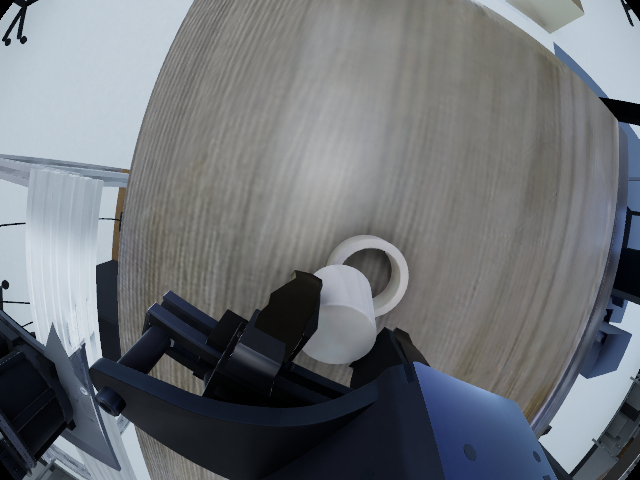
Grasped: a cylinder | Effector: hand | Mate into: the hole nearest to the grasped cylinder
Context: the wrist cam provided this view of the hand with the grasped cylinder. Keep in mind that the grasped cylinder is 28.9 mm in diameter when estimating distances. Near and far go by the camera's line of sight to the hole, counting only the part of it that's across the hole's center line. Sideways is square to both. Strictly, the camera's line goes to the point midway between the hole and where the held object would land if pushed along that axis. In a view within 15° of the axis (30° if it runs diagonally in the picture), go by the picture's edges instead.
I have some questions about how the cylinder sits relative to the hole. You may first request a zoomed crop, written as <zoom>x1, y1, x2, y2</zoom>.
<zoom>210, 180, 460, 430</zoom>
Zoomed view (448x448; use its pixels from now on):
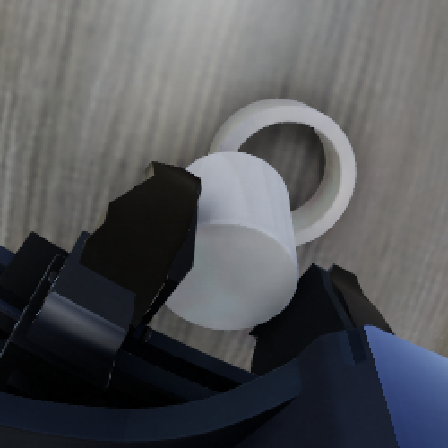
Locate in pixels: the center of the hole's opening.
(286, 180)
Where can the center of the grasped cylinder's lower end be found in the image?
(230, 203)
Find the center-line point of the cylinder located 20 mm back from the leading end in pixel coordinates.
(227, 251)
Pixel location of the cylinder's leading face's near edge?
(200, 157)
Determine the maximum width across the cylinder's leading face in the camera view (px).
116
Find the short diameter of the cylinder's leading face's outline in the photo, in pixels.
98
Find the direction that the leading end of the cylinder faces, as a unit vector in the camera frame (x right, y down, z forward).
[0.10, -0.34, 0.94]
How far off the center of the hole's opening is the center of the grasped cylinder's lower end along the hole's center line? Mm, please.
9 mm
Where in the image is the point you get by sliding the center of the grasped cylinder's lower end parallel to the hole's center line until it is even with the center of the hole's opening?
(226, 192)
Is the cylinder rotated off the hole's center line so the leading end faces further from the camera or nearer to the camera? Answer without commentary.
Nearer
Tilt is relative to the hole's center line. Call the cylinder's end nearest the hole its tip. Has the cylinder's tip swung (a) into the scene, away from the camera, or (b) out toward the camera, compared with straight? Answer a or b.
b
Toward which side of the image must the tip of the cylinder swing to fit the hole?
Left
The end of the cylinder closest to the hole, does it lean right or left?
It leans right.
